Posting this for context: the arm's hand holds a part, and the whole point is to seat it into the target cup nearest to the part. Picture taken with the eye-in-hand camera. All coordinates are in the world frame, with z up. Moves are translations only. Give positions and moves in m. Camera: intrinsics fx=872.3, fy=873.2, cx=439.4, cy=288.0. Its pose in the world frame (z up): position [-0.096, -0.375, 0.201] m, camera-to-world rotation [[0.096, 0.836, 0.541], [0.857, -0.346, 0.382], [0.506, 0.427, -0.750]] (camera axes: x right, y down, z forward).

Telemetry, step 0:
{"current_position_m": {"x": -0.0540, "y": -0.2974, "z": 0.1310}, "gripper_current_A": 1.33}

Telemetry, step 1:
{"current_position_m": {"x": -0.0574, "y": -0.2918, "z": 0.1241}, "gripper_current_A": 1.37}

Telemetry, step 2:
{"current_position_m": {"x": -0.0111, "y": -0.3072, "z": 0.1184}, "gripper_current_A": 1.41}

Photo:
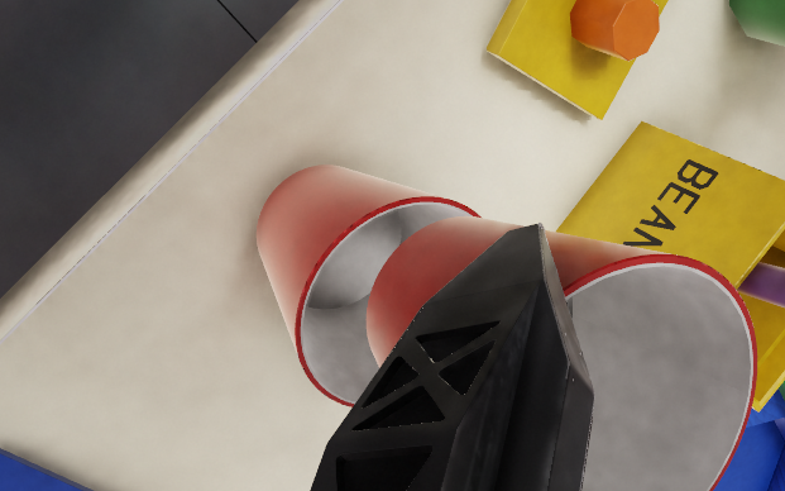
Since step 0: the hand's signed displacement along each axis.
{"x": 0.0429, "y": -0.0098, "z": -0.0126}

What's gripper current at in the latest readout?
1.41 A

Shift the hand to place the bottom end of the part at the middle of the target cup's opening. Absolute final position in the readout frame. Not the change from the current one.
{"x": 0.0074, "y": -0.3032, "z": 0.0888}

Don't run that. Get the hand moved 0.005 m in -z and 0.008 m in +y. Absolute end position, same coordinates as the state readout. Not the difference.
{"x": -0.0111, "y": -0.2992, "z": 0.1134}
